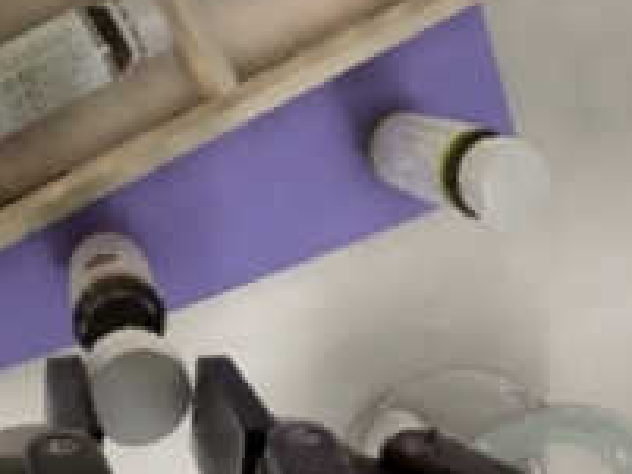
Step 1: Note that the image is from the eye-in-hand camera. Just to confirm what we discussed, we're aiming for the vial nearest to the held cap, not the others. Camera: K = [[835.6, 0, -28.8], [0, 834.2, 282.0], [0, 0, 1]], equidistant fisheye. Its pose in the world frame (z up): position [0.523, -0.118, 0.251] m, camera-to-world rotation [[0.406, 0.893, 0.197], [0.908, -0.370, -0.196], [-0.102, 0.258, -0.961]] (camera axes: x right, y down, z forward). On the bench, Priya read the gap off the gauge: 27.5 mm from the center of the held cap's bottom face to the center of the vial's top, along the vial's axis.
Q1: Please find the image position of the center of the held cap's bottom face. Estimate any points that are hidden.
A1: (129, 373)
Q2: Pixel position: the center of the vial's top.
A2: (122, 333)
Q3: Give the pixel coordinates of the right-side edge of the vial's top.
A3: (159, 325)
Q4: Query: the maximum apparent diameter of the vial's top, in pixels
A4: 75 px
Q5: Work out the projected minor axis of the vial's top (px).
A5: 70 px
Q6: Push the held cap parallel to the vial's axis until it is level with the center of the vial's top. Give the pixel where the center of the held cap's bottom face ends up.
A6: (120, 332)
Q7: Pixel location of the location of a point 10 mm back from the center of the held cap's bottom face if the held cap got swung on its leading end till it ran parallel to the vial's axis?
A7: (133, 391)
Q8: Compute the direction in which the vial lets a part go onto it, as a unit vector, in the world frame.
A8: [0.00, 0.00, -1.00]
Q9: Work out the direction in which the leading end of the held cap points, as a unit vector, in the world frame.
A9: [-0.04, -0.07, -1.00]
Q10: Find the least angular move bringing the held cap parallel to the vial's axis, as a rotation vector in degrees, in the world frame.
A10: [4, -2, 0]
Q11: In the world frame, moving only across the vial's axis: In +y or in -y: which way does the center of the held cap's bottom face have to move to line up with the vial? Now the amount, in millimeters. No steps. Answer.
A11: +y, 0.2 mm
